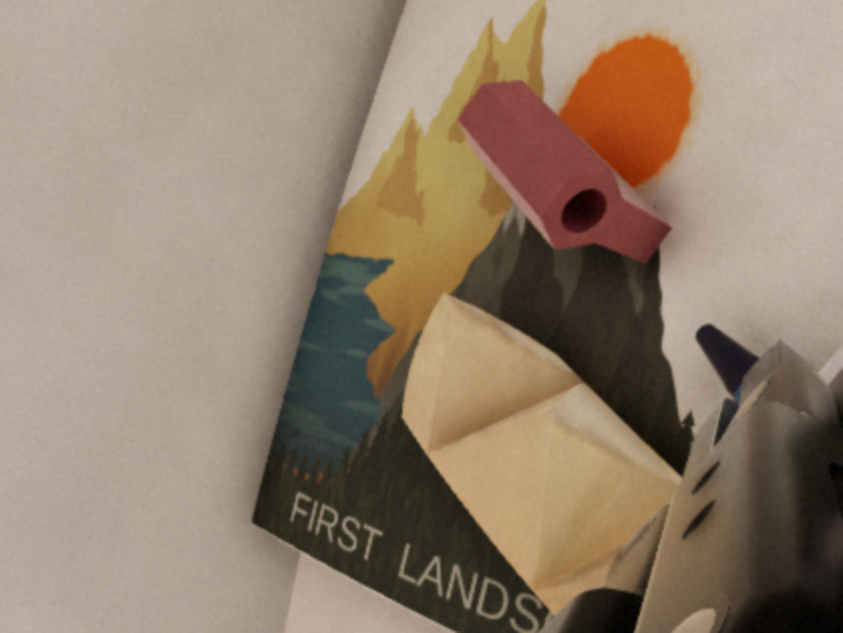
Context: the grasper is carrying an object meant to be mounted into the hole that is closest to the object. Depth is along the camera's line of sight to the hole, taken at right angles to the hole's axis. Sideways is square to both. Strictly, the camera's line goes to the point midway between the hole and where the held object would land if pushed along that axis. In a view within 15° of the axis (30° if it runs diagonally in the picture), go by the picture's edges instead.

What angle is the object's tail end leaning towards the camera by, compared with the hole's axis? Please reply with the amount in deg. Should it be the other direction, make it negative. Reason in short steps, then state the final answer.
If it were straight, the object would be seen about 56° from end-on
It's seen about 60° from end-on
Its tail end leans 60 - 56 = 4° farther from the camera, so its leading end points closer to the camera
Answer: -4
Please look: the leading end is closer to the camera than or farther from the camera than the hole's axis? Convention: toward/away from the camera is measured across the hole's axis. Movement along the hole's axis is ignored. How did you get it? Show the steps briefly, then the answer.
Leading end at (702, 330), hole at (584, 211)
Gap along the axis ≈ 28.6 mm
Pushed straight in, it lands at (608, 231)
Its miss has a component of 31.5 px farther from the camera
Scale that way ≈ 4.01 px/mm
Offset = 31.5 / 4.01 = 7.9 mm
Answer: farther
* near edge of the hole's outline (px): (571, 197)
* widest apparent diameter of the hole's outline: 52 px
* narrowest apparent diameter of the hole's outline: 36 px
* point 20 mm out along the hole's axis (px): (647, 279)
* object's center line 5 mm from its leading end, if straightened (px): (721, 350)
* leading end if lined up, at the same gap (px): (678, 312)
